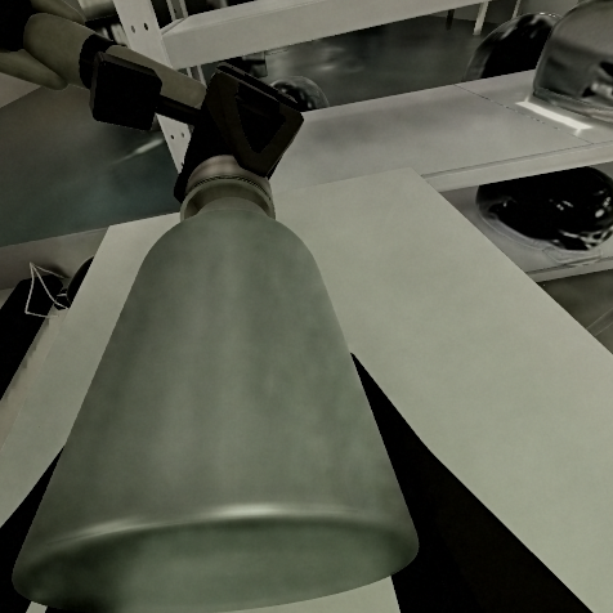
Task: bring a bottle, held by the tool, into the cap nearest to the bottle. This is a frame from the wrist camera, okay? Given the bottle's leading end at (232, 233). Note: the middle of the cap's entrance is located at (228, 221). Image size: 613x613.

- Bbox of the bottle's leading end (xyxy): [192, 196, 271, 264]
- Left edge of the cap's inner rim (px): (183, 219)
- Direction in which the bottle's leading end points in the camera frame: [-0.07, -0.56, 0.83]
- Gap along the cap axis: 6.8 mm
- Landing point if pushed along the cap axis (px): (232, 225)
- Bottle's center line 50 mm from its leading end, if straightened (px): (230, 310)
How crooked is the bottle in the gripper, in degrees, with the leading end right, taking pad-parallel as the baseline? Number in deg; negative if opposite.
+0.7
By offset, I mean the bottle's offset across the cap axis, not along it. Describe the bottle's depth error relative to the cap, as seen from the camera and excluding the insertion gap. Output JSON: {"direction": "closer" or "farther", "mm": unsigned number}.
{"direction": "farther", "mm": 2.9}
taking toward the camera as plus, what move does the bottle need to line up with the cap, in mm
+2.9 mm
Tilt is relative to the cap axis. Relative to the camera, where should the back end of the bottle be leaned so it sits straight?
Away from the camera
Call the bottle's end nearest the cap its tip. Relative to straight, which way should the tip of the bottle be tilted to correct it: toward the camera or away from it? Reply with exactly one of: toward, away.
toward
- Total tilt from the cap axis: 6.9 degrees
